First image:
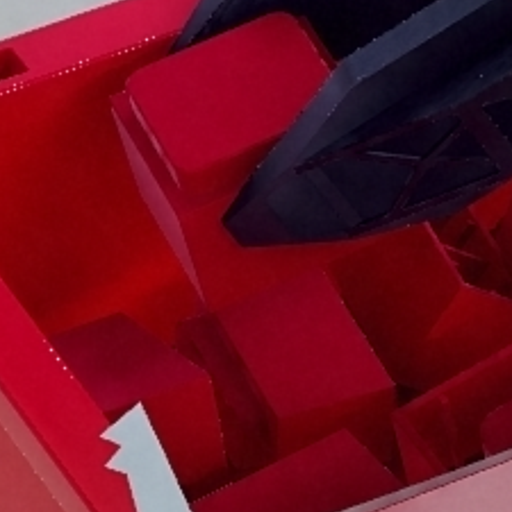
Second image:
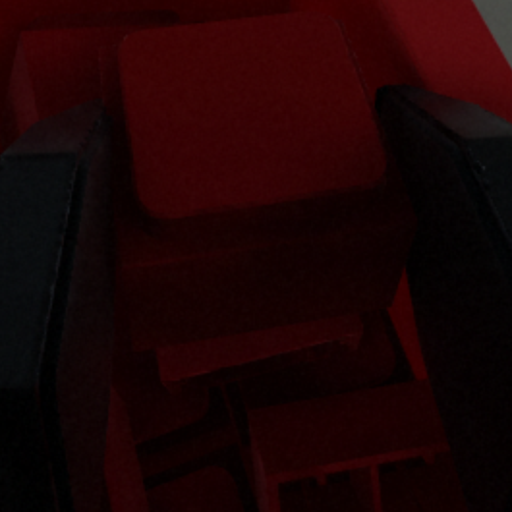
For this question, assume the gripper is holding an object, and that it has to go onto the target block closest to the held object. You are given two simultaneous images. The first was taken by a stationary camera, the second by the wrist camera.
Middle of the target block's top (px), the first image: (294, 333)
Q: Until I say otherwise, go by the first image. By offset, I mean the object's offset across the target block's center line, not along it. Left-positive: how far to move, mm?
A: -3.6 mm
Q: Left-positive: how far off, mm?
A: 3.6 mm
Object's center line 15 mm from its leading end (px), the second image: (244, 147)
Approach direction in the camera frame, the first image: [-0.01, 0.75, 0.67]
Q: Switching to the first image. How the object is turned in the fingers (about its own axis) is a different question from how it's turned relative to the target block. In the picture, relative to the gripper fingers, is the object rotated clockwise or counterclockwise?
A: It's rotated counterclockwise.
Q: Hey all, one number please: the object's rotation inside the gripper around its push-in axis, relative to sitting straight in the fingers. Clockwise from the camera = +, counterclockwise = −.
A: -7°
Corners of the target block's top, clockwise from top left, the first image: (194, 282), (312, 250), (397, 386), (276, 420)
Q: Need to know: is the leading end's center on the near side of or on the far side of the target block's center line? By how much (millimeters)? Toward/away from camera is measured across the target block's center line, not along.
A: Near side, 0.5 mm
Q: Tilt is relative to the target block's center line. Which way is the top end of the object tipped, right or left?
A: It's tipped left.
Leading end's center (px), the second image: (242, 218)
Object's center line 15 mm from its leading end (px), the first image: (248, 133)
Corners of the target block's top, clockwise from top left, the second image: (138, 259), (330, 212), (365, 331), (160, 384)
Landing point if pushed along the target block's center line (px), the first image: (269, 335)
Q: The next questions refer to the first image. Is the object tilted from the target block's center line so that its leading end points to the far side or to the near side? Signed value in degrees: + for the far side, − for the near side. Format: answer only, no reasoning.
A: -1
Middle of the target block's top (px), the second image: (249, 294)
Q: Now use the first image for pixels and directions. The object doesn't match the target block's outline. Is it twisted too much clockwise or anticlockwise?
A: clockwise
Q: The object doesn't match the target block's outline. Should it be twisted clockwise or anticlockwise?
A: anticlockwise
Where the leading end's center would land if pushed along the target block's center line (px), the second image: (250, 270)
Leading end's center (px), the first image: (272, 210)
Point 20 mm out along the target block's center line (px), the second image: (243, 257)
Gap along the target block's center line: 24.9 mm
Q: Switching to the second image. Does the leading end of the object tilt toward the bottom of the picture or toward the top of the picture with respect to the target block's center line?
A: Down
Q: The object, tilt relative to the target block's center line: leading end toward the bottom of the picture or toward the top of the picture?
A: Down
